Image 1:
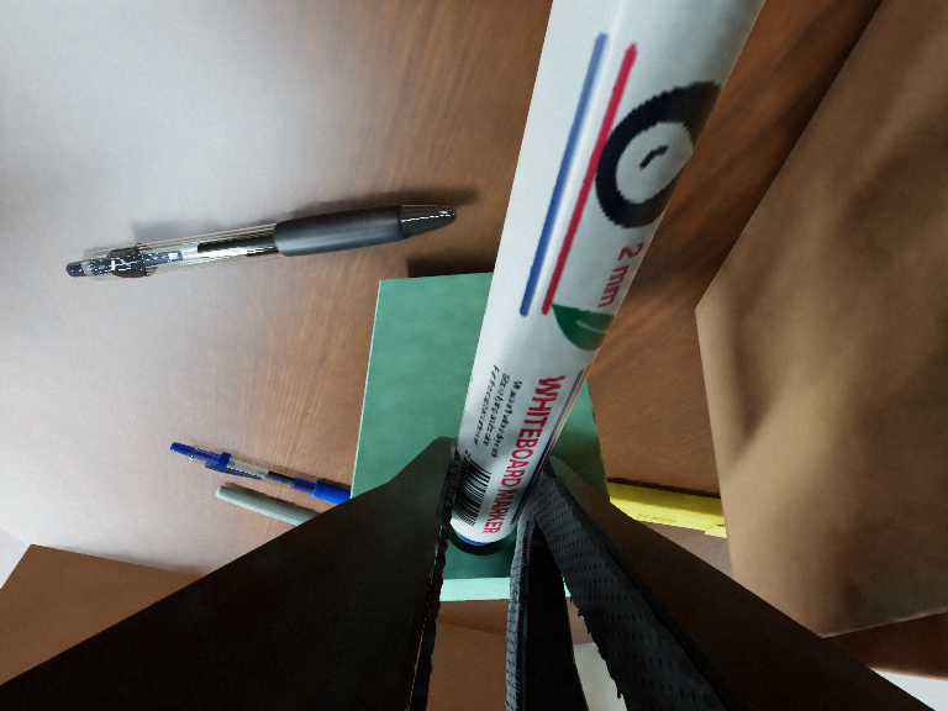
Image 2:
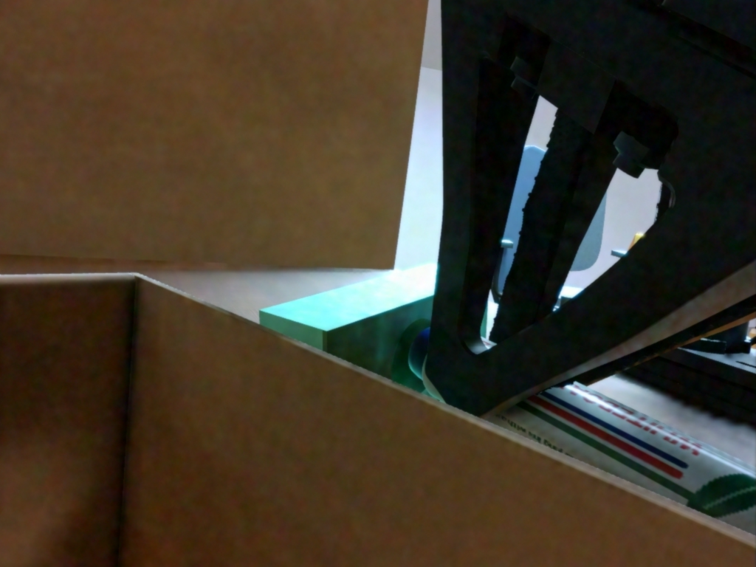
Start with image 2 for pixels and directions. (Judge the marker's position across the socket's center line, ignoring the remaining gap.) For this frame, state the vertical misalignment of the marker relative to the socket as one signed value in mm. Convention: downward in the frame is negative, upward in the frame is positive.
+2.5 mm
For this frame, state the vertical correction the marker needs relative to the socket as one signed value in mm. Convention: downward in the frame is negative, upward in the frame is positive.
-2.5 mm
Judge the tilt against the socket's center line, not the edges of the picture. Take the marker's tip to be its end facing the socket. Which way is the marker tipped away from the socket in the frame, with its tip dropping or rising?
rising
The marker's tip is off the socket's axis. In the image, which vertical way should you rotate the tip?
Down
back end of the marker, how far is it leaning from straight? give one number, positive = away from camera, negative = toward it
-9.5°
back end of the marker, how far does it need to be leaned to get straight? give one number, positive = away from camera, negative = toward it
+9.5°
